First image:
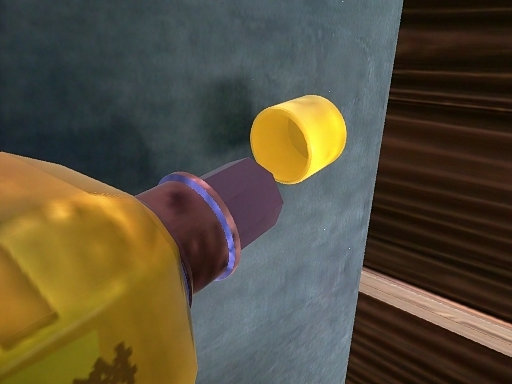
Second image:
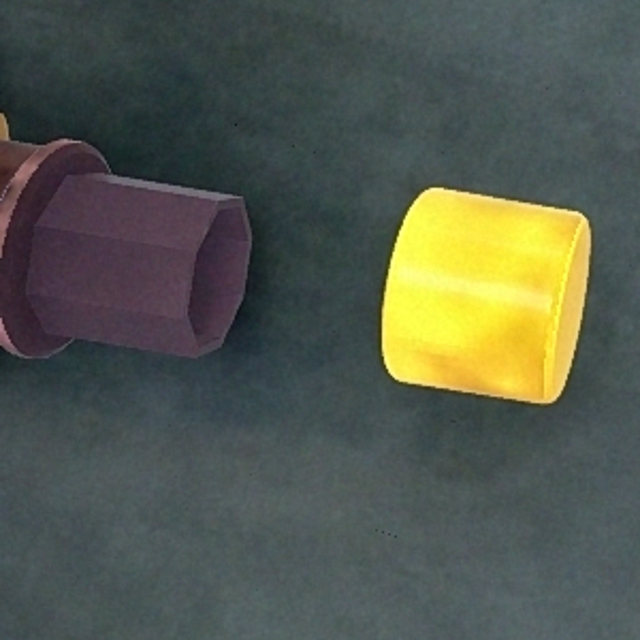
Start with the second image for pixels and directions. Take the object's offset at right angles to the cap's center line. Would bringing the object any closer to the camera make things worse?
Yes

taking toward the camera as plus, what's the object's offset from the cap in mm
+9.9 mm

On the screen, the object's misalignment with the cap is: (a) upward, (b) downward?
(b) downward

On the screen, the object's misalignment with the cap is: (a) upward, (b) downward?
(b) downward
